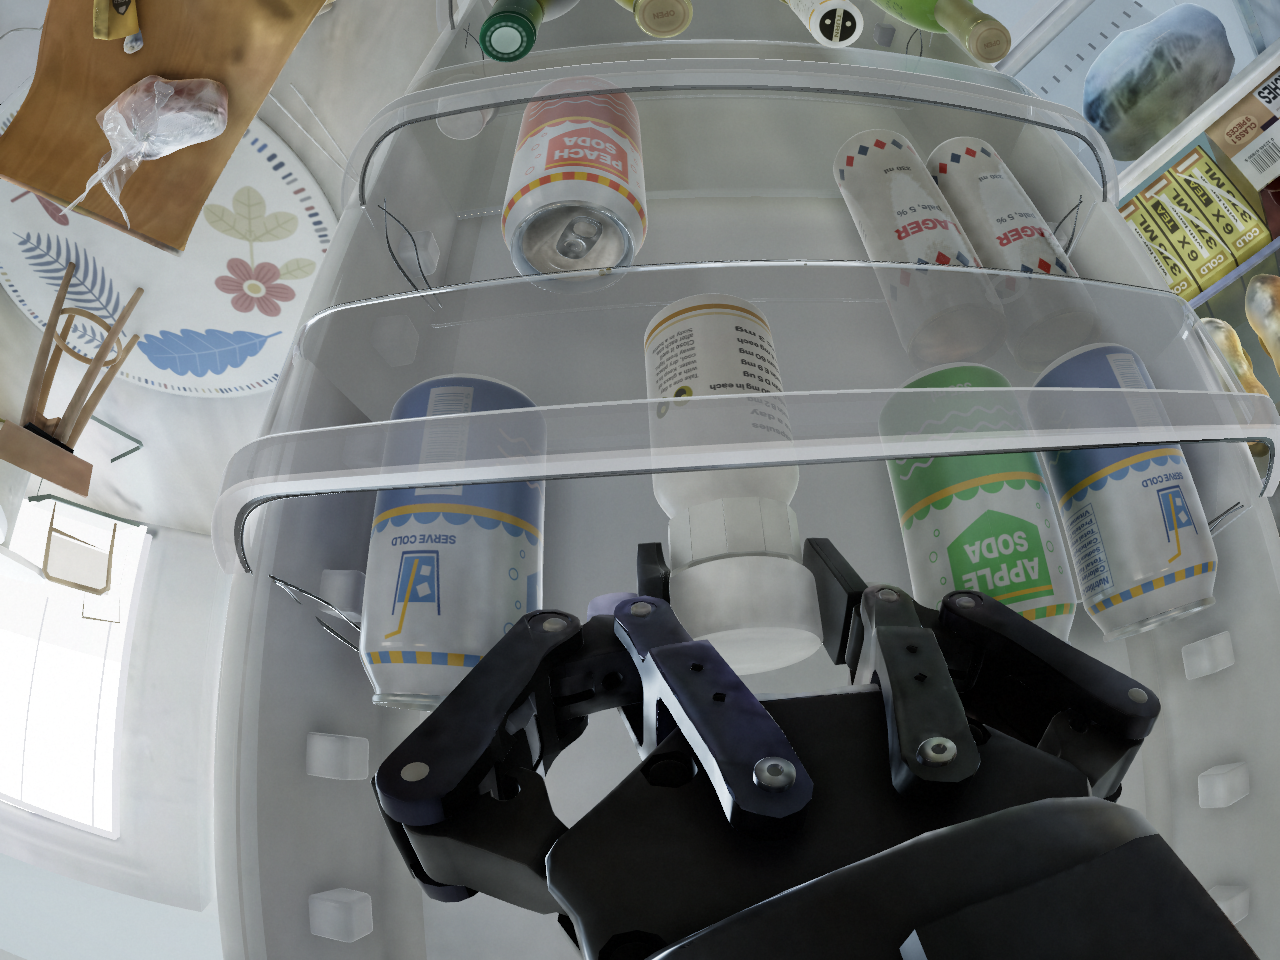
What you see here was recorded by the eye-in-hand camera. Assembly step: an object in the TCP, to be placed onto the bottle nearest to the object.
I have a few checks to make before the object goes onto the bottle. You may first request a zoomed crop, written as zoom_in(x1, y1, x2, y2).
zoom_in(630, 470, 890, 730)
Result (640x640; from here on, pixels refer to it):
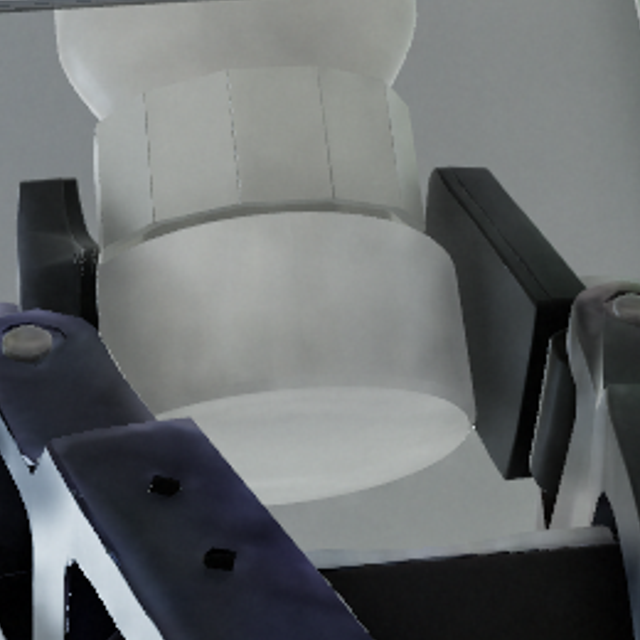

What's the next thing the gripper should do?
Tilt the object's back end 9.9° to the far side, pivoting on its leading end. Move the object 0.6 mm to the far side. Then push it straight on.

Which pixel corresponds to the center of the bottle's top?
(261, 252)

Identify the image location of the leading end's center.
(263, 299)

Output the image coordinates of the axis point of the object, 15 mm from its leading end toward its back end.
(275, 423)

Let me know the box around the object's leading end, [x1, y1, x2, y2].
[69, 210, 454, 370]

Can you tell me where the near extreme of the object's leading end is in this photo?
(254, 213)

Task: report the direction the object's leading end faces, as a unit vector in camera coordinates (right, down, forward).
[-0.02, -0.82, 0.57]

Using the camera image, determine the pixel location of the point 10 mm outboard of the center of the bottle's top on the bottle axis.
(269, 336)

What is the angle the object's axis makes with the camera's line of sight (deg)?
66.6°

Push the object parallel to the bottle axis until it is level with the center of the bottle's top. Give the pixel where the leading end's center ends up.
(258, 251)
